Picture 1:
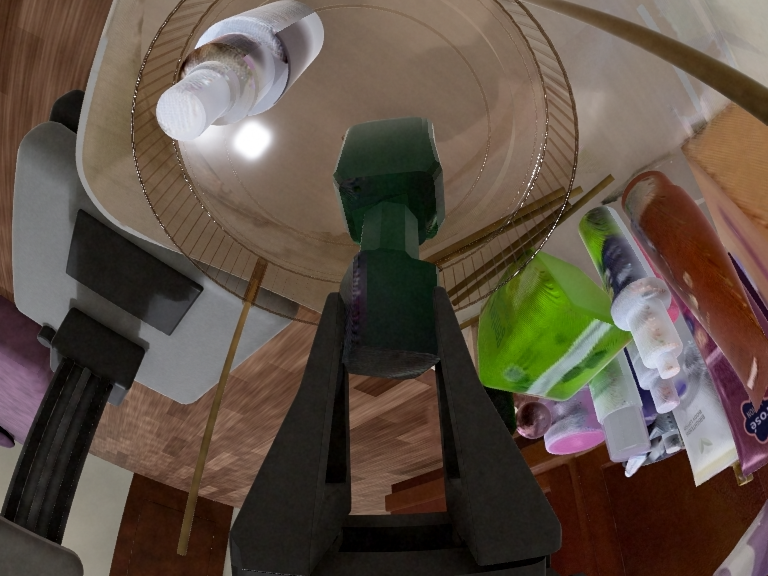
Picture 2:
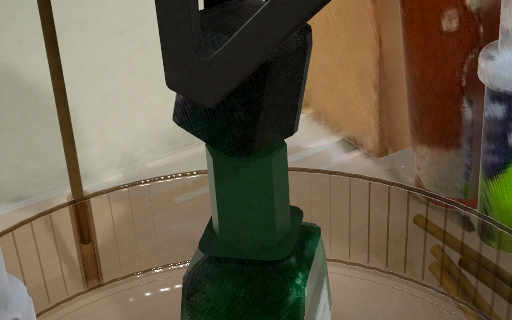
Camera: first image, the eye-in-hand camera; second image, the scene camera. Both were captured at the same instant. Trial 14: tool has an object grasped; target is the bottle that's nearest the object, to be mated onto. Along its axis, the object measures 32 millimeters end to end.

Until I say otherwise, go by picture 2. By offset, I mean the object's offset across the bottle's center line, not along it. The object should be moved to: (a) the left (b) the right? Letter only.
b
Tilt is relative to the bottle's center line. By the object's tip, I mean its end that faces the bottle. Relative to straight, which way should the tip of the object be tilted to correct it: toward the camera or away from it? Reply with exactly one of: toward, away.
toward
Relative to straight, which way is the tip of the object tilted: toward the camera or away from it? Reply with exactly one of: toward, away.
away
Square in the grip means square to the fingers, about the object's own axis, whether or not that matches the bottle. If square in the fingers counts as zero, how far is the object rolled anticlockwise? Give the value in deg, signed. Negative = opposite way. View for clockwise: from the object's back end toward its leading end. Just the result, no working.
-23
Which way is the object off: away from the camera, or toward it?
away
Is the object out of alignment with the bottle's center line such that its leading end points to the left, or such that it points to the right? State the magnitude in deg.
12 degrees left
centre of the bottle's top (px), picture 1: [387, 271]
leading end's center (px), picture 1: [388, 278]
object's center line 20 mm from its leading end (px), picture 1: [387, 330]
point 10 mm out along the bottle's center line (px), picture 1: [386, 291]
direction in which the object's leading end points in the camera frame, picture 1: [0.01, -0.85, 0.52]
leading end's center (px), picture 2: [235, 122]
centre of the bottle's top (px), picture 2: [245, 144]
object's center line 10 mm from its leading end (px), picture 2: [240, 92]
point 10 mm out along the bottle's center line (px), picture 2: [243, 113]
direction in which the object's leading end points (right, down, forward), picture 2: [-0.15, 0.83, 0.54]
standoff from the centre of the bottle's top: 6.5 mm
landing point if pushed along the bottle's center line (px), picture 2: [236, 142]
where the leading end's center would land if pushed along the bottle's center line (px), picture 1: [388, 266]
